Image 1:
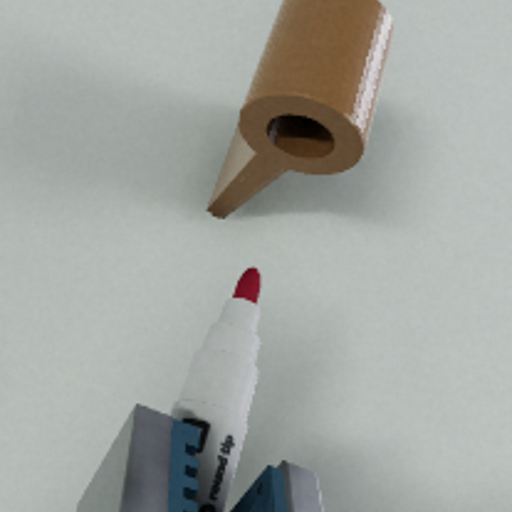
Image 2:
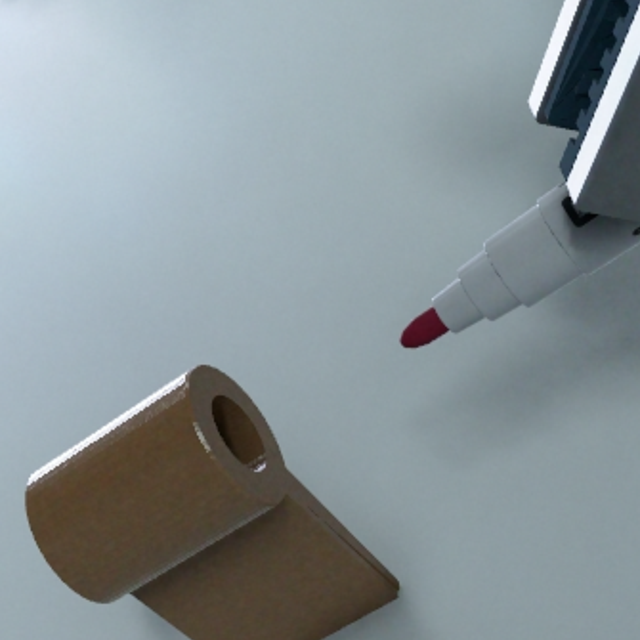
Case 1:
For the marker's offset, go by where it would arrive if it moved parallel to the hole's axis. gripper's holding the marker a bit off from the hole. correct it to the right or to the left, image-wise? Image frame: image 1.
to the right

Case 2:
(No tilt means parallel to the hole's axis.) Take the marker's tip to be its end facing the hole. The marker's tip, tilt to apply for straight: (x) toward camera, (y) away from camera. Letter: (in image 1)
x

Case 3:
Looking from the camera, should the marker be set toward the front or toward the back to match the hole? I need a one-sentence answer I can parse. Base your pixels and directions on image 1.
It should be set toward the front.
